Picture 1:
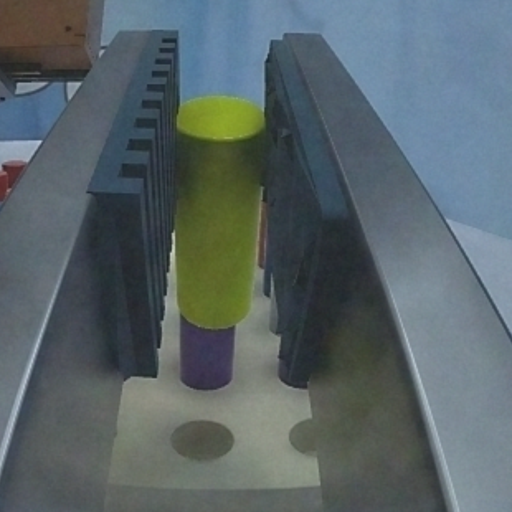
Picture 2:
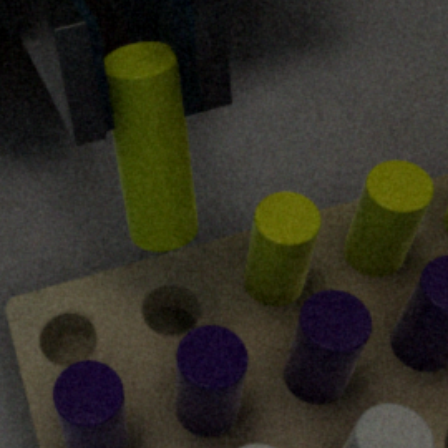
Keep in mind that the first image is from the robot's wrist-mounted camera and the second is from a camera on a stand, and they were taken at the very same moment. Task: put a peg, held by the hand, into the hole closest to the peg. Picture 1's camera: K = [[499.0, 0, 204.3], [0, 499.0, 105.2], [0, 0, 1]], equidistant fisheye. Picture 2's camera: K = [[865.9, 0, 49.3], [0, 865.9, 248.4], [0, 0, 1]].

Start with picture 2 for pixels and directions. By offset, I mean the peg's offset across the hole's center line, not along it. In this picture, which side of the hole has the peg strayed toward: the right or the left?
It has strayed toward the left.
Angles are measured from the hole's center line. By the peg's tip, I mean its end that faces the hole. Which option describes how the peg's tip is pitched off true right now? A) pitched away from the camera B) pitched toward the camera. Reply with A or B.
B
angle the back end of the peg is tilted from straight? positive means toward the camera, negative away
-20.1°
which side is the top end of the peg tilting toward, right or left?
left
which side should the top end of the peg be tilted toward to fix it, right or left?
right
